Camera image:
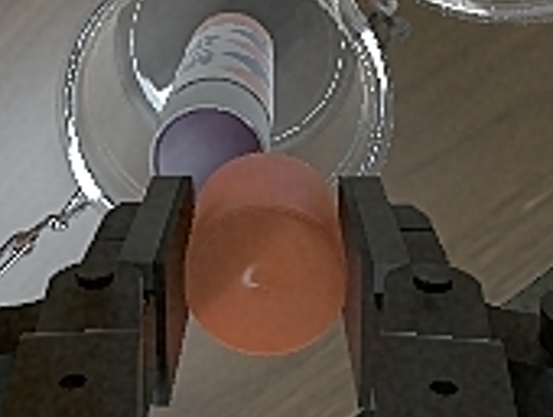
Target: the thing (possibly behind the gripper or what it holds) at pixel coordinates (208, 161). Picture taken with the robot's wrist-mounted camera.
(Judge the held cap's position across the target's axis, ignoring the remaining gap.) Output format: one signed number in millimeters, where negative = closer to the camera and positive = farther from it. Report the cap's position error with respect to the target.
3.2
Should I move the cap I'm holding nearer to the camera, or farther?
I should move it nearer.
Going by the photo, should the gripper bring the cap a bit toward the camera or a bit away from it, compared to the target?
A bit toward the camera, 3.2 mm.
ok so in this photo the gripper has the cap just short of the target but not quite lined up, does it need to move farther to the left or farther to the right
farther to the left
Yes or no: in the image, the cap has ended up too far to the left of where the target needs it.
No
